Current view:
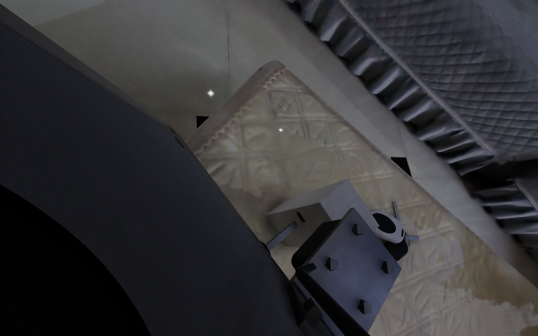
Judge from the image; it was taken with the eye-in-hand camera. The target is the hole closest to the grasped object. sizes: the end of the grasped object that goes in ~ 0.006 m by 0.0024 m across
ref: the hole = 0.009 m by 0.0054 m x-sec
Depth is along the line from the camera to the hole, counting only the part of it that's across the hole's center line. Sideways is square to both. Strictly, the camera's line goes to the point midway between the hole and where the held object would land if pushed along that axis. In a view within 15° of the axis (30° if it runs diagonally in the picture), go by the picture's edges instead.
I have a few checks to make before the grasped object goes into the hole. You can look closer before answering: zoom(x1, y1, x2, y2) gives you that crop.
zoom(250, 180, 350, 280)
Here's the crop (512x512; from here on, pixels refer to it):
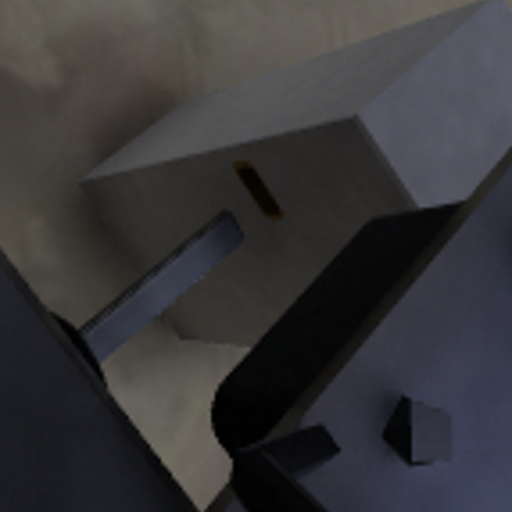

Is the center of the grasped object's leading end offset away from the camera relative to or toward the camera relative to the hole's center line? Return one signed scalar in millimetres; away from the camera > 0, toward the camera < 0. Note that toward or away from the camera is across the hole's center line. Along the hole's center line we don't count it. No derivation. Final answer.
3.4

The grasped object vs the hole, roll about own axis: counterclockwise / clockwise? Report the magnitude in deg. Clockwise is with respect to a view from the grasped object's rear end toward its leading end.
Unclear from this view: probably between 37.0 deg clockwise and 5.0 deg counterclockwise. A closer look or another angle would help.

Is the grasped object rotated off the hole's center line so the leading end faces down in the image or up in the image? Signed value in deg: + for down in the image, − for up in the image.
-0.1

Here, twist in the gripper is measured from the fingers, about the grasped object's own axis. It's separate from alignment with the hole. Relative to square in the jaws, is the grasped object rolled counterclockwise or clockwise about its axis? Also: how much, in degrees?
Unclear from this view: somewhere between 40.0 deg clockwise and 2.0 deg counterclockwise. A closer look or another angle would help.

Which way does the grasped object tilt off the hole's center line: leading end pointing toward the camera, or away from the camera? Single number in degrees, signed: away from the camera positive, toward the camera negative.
-4.8
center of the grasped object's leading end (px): (235, 222)
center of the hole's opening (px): (258, 190)
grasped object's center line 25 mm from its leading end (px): (114, 325)
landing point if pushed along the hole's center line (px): (257, 204)
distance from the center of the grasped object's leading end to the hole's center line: 3.8 mm
